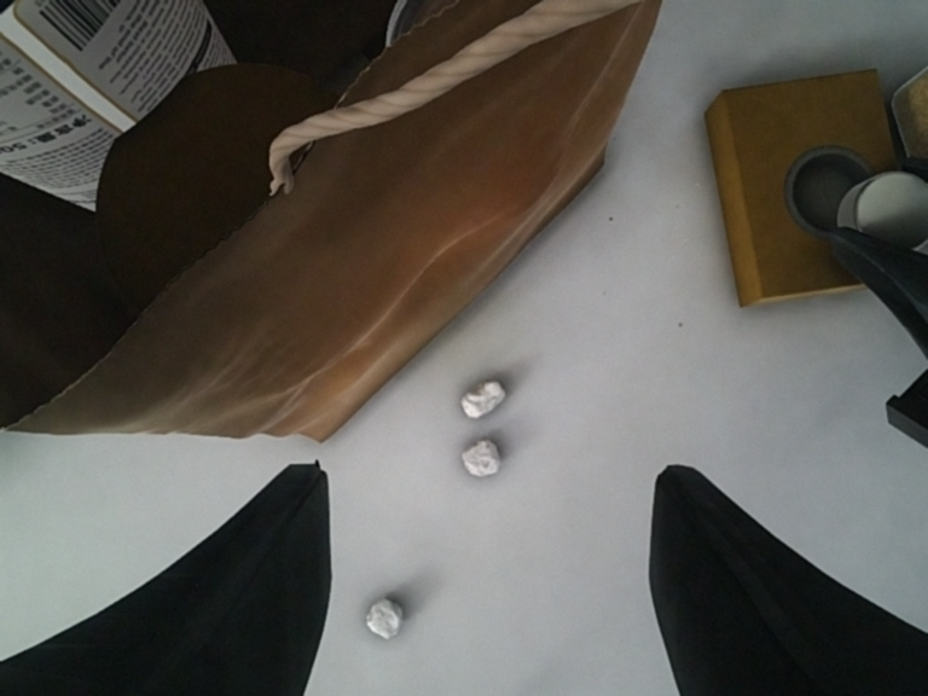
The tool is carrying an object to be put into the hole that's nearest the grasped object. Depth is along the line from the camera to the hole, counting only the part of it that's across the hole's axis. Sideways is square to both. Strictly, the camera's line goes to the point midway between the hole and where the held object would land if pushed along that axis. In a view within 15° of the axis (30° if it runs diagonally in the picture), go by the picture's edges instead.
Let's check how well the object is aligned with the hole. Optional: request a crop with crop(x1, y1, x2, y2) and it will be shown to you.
crop(658, 80, 928, 350)
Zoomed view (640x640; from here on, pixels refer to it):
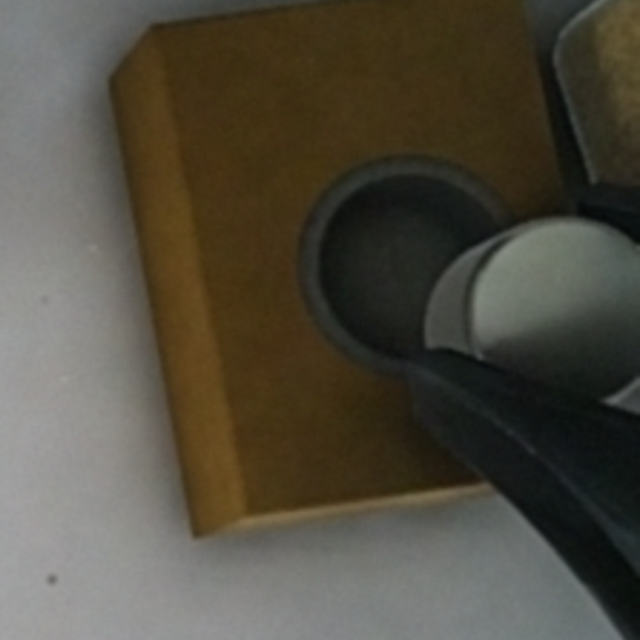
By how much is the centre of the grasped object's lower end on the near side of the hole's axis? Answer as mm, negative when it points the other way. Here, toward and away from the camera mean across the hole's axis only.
-8.2
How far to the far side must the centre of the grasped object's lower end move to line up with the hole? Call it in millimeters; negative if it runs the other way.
-8.2
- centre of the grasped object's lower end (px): (523, 331)
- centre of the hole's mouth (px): (414, 267)
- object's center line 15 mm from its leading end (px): (563, 315)
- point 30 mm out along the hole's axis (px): (492, 219)
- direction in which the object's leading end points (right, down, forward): [0.03, 0.04, 1.00]
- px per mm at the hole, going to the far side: 4.7
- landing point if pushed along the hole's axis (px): (504, 340)
